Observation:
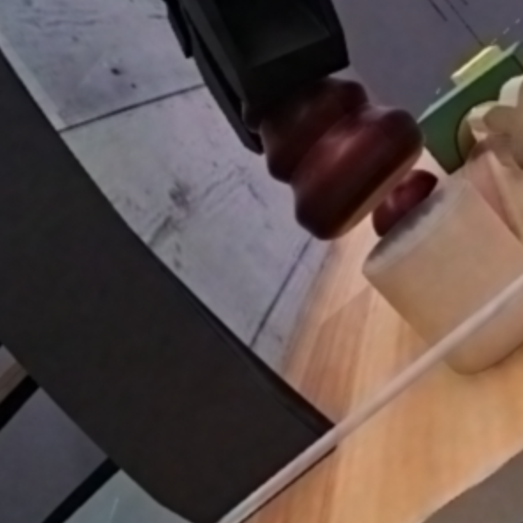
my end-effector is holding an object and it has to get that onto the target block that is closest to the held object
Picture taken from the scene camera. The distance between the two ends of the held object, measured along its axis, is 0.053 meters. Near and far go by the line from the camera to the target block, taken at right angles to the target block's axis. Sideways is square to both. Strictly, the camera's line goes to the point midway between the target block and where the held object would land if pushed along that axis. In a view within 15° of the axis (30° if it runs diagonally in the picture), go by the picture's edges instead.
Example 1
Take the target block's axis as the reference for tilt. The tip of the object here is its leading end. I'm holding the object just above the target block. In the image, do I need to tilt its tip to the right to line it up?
No

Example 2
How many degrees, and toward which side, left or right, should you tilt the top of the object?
4 degrees, right

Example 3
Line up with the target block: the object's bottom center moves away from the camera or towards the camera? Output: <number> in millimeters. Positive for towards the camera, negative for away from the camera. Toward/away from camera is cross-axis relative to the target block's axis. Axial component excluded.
10.2

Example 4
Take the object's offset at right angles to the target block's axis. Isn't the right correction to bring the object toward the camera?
Yes

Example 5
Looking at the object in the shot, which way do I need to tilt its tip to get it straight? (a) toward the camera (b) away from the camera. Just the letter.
b

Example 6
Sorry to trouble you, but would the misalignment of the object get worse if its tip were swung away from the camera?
No
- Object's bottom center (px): (380, 194)
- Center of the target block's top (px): (412, 223)
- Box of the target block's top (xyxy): [359, 176, 467, 272]
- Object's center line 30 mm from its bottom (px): (285, 98)
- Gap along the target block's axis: 7.3 mm
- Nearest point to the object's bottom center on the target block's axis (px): (388, 196)
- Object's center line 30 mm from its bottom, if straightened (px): (289, 87)
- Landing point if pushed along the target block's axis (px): (402, 220)
